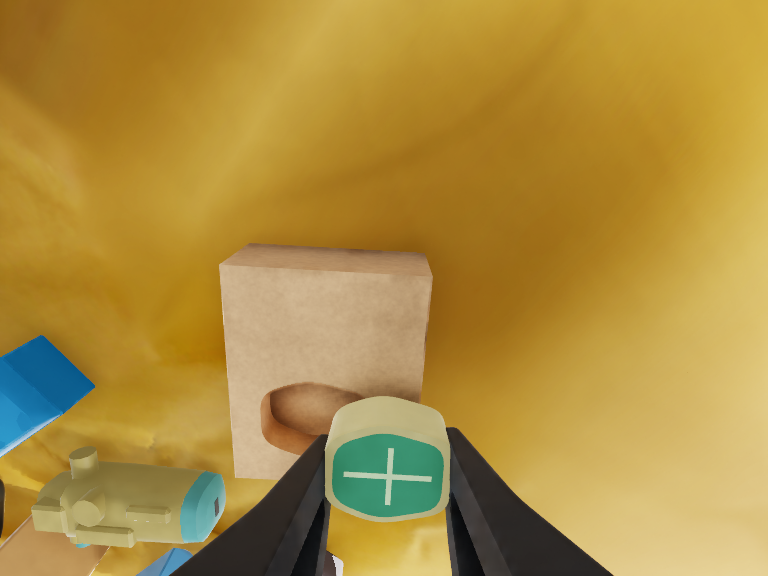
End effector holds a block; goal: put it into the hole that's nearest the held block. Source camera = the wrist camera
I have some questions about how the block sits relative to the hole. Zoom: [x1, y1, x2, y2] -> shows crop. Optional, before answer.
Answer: [180, 156, 600, 576]
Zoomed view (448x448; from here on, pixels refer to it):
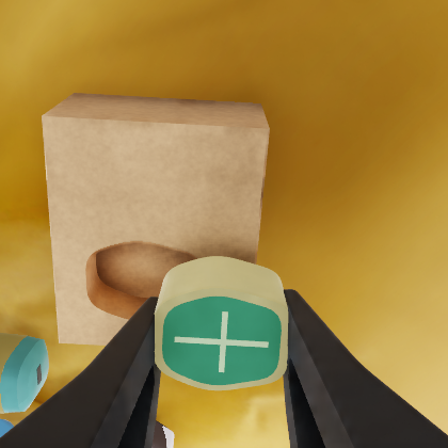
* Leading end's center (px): (221, 303)
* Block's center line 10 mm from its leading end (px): (221, 325)
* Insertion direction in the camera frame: [0.01, -0.33, 0.95]
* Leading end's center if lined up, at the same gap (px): (139, 301)
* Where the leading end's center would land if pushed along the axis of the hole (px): (221, 284)
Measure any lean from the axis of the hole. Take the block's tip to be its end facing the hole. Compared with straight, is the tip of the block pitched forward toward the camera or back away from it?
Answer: The tip is pitched back away from the camera.
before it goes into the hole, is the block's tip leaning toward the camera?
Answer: no
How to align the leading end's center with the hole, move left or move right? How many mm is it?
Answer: Left, 20 mm
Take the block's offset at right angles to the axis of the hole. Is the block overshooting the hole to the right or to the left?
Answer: right
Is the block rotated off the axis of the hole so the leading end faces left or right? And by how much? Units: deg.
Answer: Right, 1 degree
